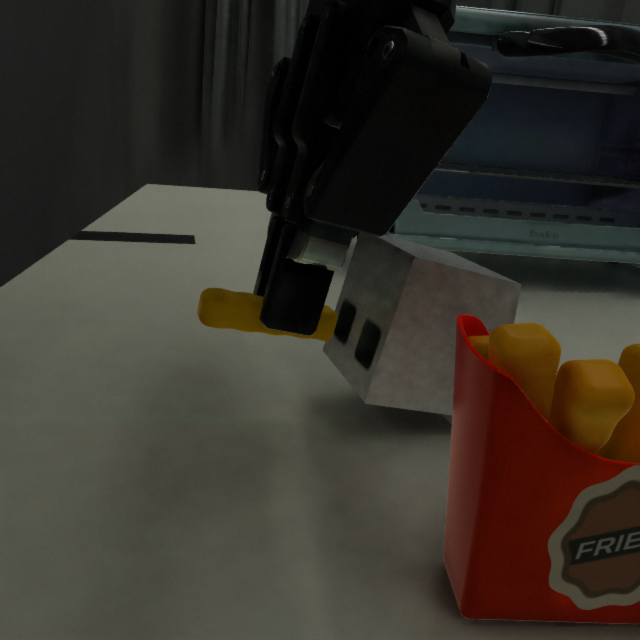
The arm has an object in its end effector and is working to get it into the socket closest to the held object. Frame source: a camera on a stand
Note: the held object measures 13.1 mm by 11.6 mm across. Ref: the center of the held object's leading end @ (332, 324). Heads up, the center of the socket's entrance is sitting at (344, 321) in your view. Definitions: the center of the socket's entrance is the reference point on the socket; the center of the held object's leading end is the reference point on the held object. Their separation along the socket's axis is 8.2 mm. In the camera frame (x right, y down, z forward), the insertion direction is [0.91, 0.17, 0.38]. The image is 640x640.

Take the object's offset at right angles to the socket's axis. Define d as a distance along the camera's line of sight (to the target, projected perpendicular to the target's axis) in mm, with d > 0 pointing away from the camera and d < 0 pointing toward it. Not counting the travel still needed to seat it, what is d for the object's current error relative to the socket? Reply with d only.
-7
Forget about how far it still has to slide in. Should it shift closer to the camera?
No
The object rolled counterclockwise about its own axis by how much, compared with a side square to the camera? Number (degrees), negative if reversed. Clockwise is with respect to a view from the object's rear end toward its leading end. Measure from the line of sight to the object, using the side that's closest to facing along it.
-18
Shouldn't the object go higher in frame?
Yes
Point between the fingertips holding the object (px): (282, 323)
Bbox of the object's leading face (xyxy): [324, 306, 341, 342]
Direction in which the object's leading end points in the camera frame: [0.91, 0.13, 0.39]
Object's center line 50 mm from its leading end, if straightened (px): (207, 300)
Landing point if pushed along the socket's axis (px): (351, 327)
